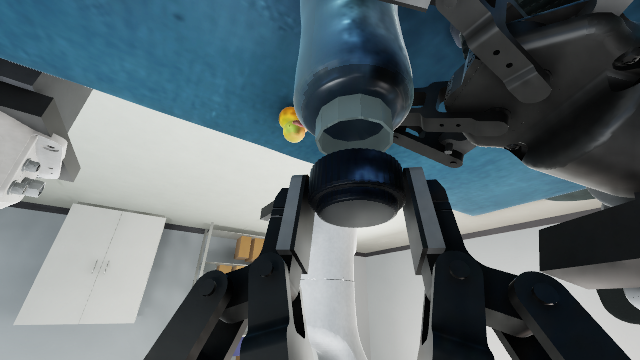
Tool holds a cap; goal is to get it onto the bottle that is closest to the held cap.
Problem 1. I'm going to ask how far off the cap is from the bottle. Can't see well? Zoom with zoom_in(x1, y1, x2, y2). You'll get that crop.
zoom_in(270, 110, 430, 270)
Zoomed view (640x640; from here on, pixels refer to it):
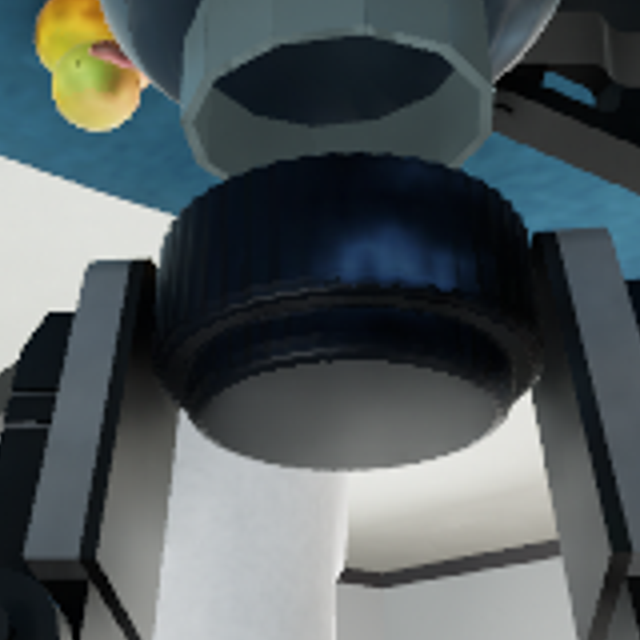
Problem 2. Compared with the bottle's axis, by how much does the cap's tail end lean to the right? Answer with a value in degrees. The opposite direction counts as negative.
-0.5
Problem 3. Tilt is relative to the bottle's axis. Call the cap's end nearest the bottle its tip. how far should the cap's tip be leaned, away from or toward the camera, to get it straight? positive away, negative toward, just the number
-4.0°
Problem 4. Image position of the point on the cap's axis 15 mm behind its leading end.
[343, 378]
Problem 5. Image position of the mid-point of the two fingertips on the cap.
[343, 332]
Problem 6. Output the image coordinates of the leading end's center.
[339, 259]
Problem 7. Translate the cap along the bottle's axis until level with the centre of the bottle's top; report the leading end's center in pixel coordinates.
[335, 160]
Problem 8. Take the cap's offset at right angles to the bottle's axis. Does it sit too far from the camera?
Yes.
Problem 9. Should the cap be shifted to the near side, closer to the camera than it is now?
Yes
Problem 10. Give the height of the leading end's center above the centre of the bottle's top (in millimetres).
13.4 mm
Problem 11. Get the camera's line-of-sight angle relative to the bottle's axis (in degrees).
55.5°
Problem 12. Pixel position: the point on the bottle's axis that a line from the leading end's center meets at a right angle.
[339, 232]
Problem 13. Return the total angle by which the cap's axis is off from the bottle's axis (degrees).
4.1°
